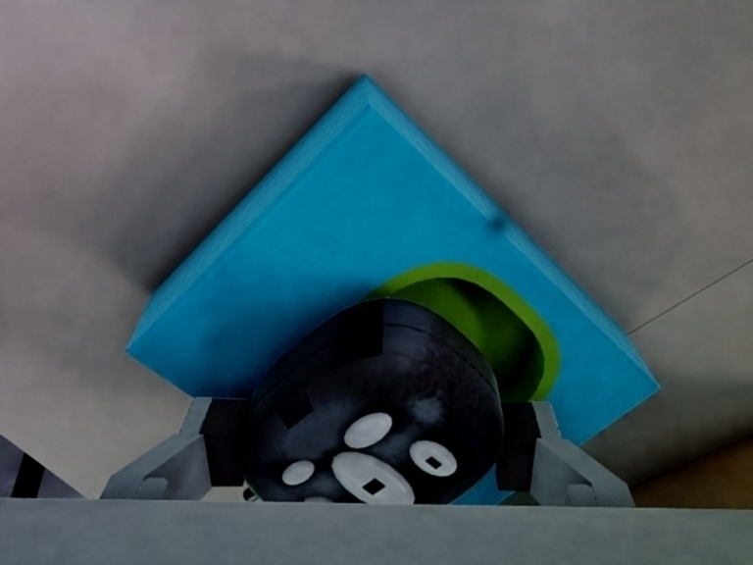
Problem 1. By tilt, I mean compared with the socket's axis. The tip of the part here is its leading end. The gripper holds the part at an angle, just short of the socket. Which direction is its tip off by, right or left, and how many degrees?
Right, 4 degrees
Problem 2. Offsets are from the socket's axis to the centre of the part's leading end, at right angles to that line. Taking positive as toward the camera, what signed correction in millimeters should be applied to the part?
-1.9 mm
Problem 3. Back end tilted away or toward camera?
away
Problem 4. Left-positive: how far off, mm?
13.8 mm
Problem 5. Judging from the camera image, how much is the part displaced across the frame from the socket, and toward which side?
13.8 mm toward the left
